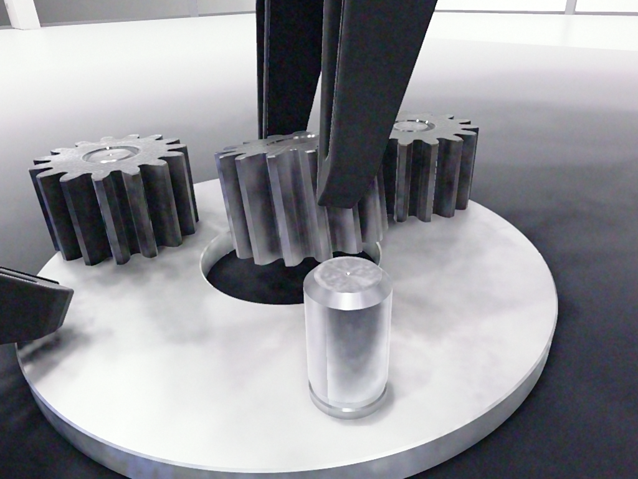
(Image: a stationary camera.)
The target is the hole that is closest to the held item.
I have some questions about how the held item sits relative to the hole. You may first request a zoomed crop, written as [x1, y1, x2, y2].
[90, 0, 470, 380]
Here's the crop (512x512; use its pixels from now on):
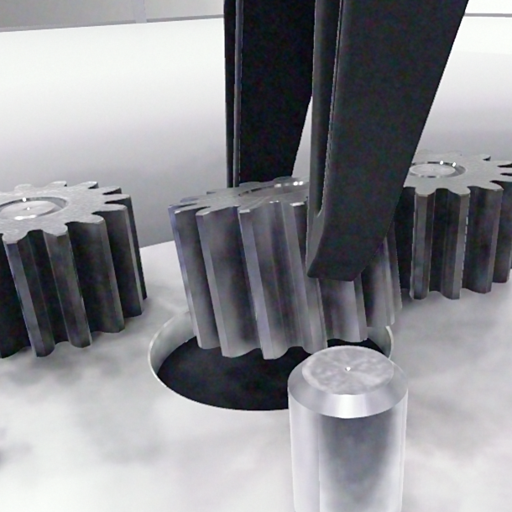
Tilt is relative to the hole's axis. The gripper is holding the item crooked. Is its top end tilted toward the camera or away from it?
away
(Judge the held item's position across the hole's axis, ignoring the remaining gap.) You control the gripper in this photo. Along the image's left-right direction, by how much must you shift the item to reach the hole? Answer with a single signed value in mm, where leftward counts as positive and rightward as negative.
+5.6 mm
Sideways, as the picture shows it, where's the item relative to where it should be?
Too far right
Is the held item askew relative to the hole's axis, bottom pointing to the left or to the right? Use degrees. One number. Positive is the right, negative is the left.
+6
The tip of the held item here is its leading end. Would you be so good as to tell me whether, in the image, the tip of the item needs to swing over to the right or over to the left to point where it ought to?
It needs to swing 6° over to the left.
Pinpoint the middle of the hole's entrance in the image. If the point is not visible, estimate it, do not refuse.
(271, 339)
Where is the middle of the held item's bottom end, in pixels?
(297, 318)
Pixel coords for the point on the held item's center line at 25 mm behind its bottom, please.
(279, 195)
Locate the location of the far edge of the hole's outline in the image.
(270, 288)
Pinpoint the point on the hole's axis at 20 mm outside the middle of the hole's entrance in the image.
(265, 249)
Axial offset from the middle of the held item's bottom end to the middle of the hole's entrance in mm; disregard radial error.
5.3 mm
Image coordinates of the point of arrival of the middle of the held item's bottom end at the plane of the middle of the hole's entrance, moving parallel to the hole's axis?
(298, 340)
